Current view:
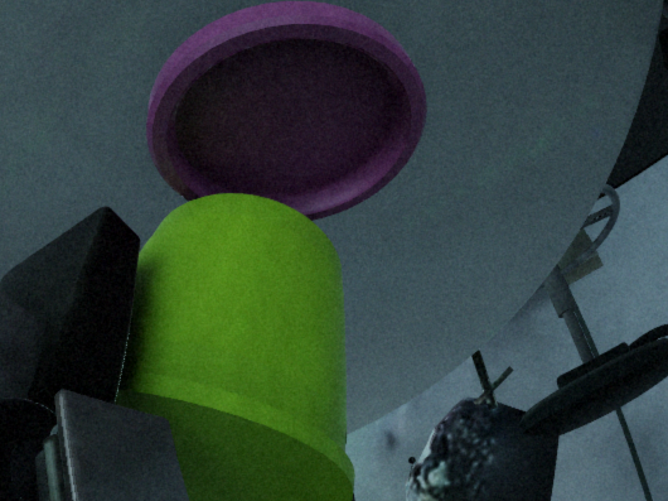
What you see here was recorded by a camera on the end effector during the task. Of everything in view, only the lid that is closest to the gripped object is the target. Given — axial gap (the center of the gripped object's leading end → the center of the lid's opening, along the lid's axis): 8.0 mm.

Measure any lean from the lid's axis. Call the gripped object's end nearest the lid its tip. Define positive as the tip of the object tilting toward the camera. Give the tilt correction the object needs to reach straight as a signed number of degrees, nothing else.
15.7

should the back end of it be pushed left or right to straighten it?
right

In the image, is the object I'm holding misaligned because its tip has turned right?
Yes

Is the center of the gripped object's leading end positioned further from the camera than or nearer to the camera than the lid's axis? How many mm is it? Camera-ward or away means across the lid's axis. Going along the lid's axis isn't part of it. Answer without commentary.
further, 23.3 mm

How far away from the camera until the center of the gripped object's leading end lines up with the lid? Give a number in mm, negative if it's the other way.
-23.3

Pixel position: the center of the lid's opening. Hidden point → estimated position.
(294, 140)

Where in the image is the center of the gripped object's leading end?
(247, 265)

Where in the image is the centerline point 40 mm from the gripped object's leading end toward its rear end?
(204, 446)

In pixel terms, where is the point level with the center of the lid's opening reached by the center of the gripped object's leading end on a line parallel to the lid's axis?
(242, 233)

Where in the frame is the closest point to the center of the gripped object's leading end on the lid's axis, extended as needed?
(303, 174)

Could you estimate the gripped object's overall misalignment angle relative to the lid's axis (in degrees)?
20.2°
